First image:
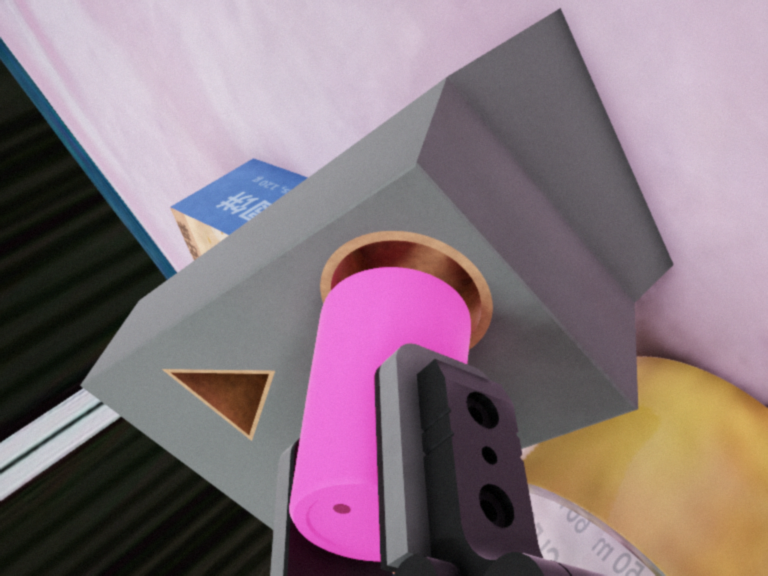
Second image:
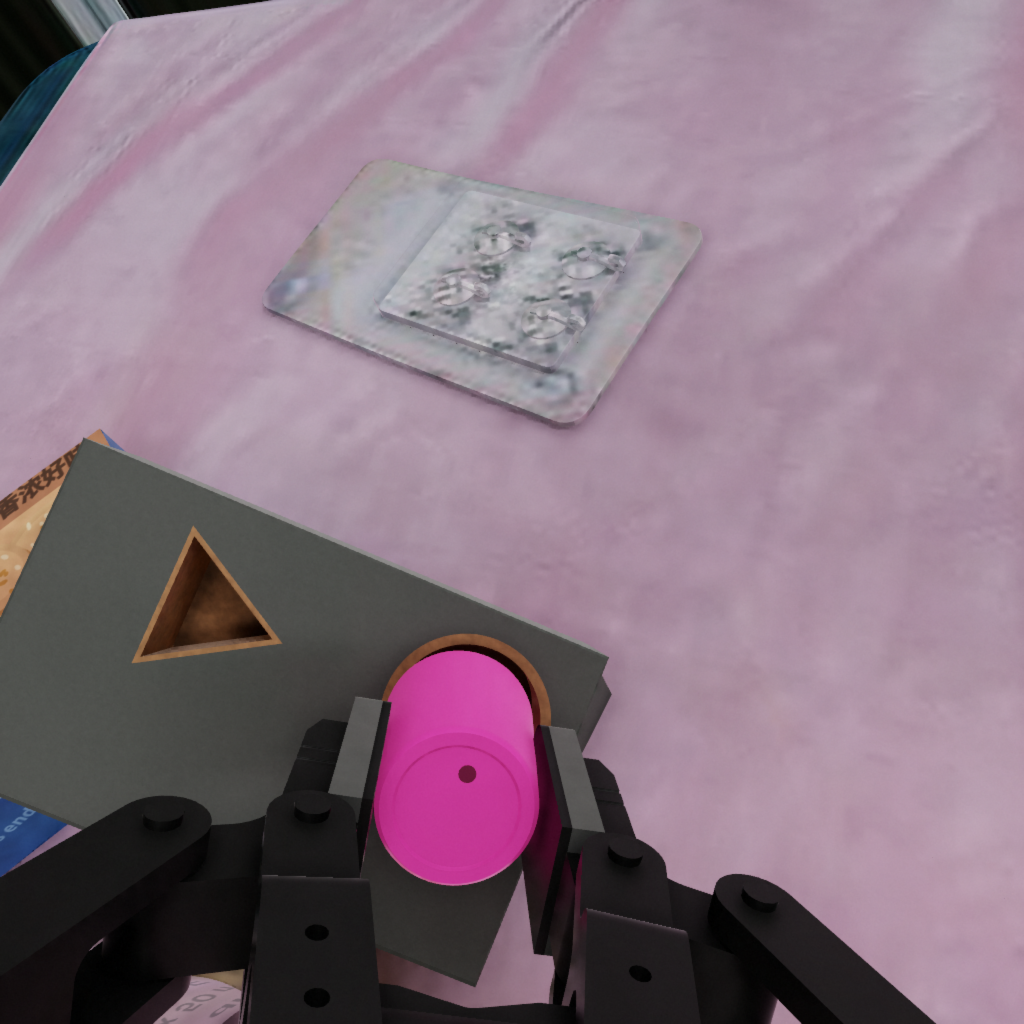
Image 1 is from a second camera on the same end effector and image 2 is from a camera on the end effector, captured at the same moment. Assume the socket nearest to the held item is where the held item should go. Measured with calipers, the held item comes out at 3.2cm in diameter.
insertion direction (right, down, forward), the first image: [0.22, -0.64, 0.73]
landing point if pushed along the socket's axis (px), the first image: (400, 306)
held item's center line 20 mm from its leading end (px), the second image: (460, 754)
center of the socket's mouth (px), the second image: (465, 719)
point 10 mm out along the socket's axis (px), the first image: (395, 333)
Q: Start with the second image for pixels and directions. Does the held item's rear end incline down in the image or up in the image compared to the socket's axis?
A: down
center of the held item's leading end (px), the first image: (395, 322)
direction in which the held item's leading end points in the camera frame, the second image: [-0.08, -0.08, 0.99]
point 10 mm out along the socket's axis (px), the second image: (466, 727)
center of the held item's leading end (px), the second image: (458, 722)
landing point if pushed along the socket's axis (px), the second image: (458, 718)
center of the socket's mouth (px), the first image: (404, 301)
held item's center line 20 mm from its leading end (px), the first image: (387, 397)
